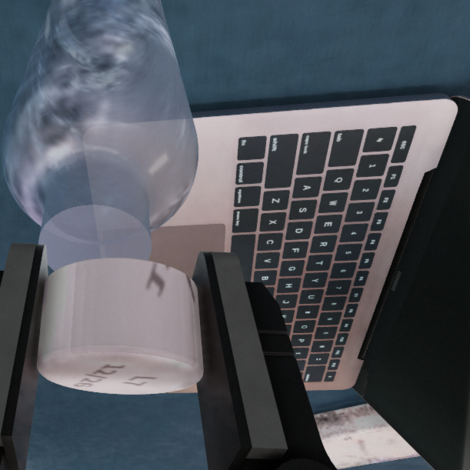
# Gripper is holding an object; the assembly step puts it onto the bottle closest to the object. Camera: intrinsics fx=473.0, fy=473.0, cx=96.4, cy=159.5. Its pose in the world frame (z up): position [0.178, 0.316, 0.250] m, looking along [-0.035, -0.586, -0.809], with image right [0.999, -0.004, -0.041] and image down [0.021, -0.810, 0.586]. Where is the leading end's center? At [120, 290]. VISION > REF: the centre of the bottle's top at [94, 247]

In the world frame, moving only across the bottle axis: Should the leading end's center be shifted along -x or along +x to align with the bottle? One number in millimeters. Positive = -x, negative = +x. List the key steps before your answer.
Move right ≈ -5.9 mm, along [1.00, -0.01, 0.00]
Move to the far side ≈ -1.4 mm, along [-0.01, -1.00, 0.00]
x: -5.9 × 1.0 + -1.4 × -0.01 = -5.9 mm
=> 5.9
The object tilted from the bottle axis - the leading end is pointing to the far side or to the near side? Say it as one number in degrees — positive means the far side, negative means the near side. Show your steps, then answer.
If it were straight, the object would be seen about 51° from end-on
It's seen about 68° from end-on
Its tail end leans 68 - 51 = 17° to the far side, so its leading end points to the near side
=> -17
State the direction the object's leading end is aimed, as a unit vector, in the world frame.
[0.01, 0.29, -0.96]
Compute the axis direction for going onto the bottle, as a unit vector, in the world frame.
[0.00, 0.00, -1.00]
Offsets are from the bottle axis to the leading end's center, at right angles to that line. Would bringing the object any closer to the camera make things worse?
No
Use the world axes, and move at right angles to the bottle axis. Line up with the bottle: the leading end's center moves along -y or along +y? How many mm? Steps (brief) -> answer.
Move right ≈ -5.9 mm, along [1.00, -0.01, 0.00]
Move to the far side ≈ -1.4 mm, along [-0.01, -1.00, 0.00]
y: -5.9 × -0.01 + -1.4 × -1.0 = 1.5 mm
=> 1.5 mm +y
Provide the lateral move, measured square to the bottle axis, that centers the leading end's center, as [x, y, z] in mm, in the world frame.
[-5.9, 1.4, 0.0]
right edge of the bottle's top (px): [152, 249]
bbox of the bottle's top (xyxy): [39, 205, 151, 284]
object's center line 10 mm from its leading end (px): [119, 338]
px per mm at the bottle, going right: 4.3
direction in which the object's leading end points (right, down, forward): [0.05, -0.79, 0.61]
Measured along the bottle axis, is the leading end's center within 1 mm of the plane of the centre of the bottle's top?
no
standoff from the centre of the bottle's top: 10.9 mm
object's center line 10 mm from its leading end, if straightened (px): [120, 331]
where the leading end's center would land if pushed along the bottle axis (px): [120, 252]
